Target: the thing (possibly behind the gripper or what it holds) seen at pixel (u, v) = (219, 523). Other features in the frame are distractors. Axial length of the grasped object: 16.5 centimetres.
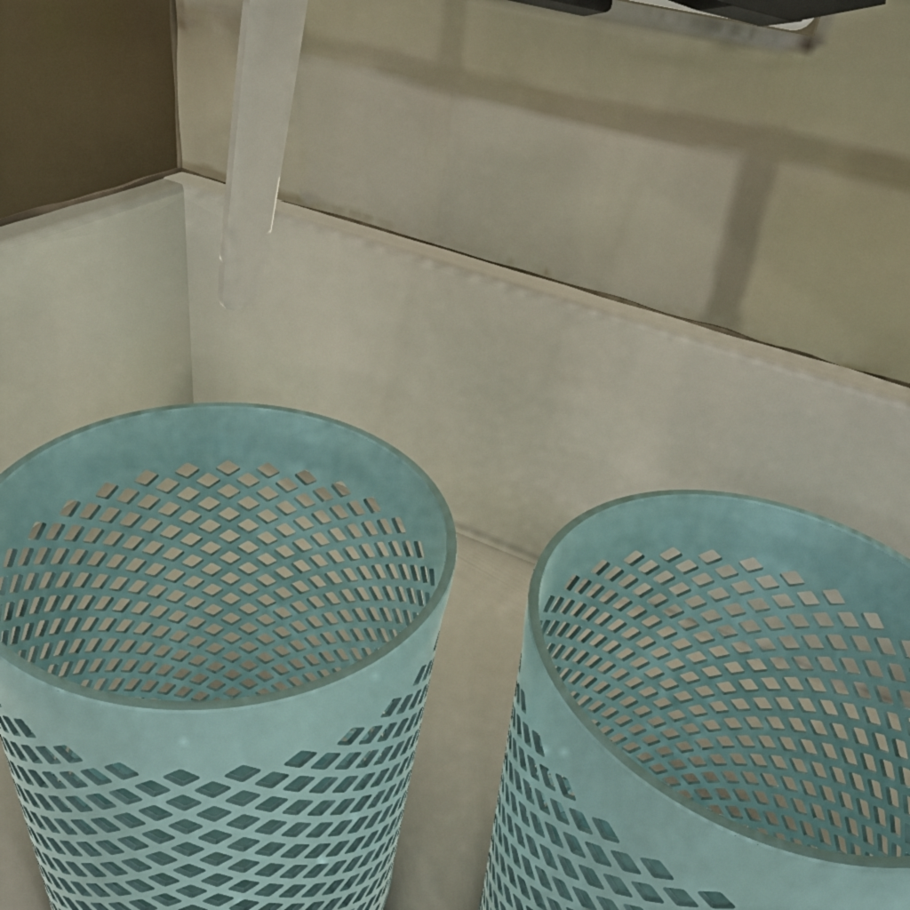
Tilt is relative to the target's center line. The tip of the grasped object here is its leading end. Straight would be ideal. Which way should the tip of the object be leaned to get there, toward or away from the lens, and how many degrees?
Toward the lens, 4°
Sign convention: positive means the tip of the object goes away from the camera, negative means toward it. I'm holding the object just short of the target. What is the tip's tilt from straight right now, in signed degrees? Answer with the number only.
4
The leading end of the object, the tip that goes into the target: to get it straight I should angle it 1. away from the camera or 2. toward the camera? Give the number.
2
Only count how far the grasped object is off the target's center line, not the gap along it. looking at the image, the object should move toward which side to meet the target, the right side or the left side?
the left side
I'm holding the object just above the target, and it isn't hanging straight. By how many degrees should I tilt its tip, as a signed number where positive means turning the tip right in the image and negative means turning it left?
7°
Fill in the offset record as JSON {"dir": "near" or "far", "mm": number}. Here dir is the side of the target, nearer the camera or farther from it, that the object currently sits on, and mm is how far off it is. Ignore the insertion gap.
{"dir": "far", "mm": 37.1}
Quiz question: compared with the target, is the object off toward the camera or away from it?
Away from it
